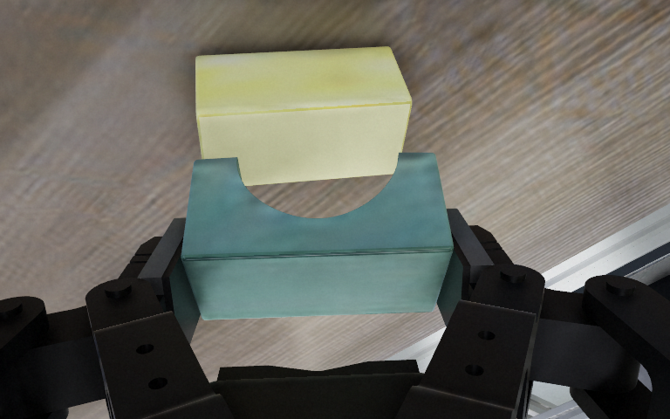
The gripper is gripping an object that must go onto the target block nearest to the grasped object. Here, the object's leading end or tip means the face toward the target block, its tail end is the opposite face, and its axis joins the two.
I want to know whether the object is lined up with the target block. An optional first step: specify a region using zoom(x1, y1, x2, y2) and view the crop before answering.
zoom(60, 0, 470, 410)
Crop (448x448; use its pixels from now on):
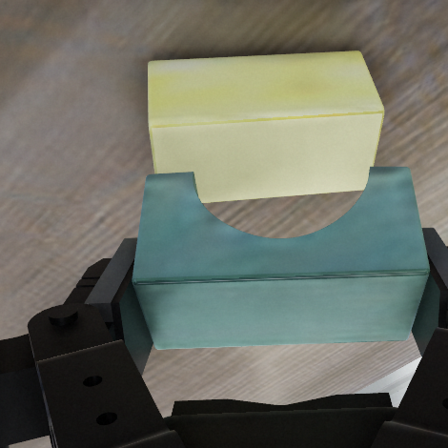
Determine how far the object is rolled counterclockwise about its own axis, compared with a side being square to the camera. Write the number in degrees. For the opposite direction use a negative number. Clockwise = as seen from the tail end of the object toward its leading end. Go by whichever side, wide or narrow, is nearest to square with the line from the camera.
0
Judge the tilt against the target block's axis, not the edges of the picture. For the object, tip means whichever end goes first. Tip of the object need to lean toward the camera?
No
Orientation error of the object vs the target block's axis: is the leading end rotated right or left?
Right
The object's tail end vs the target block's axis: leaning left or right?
Left
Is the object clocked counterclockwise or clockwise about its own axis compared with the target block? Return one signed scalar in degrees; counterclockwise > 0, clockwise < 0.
+3
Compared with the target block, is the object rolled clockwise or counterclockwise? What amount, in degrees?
Counterclockwise, 3 degrees
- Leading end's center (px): (278, 210)
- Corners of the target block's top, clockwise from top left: (144, 126), (386, 110), (371, 192), (159, 209)
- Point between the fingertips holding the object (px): (281, 271)
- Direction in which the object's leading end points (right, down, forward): [-0.04, -0.79, 0.61]
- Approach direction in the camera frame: [-0.16, -0.74, 0.65]
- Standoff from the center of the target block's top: 18 mm
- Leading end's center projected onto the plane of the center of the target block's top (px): (269, 162)
